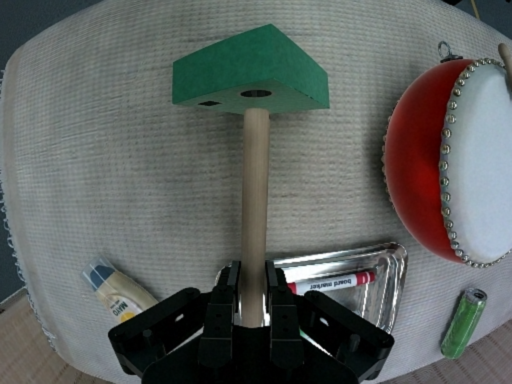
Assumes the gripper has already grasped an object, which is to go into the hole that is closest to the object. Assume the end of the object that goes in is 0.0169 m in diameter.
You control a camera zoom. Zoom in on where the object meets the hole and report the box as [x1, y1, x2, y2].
[160, 30, 350, 220]
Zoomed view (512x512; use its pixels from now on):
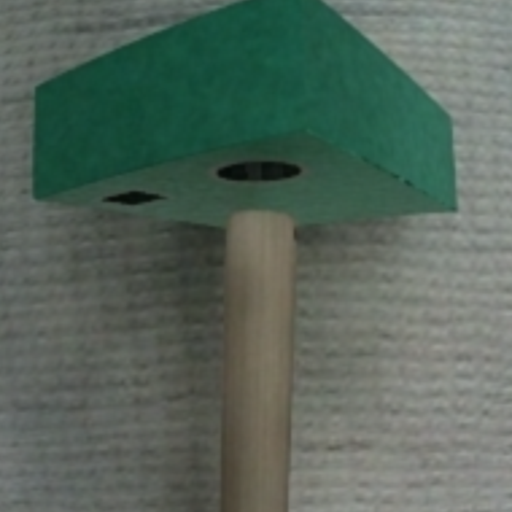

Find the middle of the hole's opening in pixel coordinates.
(258, 172)

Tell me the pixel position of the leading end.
(262, 214)

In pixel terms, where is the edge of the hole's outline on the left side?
(216, 173)

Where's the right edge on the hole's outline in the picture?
(301, 171)

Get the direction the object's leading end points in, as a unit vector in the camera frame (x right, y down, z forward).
[0.03, -0.98, -0.17]

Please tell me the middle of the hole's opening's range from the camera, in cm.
16.8 cm

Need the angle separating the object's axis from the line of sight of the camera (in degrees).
80 deg

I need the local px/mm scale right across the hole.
3.9

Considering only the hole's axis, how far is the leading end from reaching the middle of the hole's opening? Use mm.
13 mm

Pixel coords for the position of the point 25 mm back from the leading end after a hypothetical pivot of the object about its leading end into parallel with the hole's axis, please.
(265, 317)

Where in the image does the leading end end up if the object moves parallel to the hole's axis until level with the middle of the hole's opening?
(260, 162)

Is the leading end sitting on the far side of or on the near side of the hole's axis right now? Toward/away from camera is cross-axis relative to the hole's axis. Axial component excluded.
near side
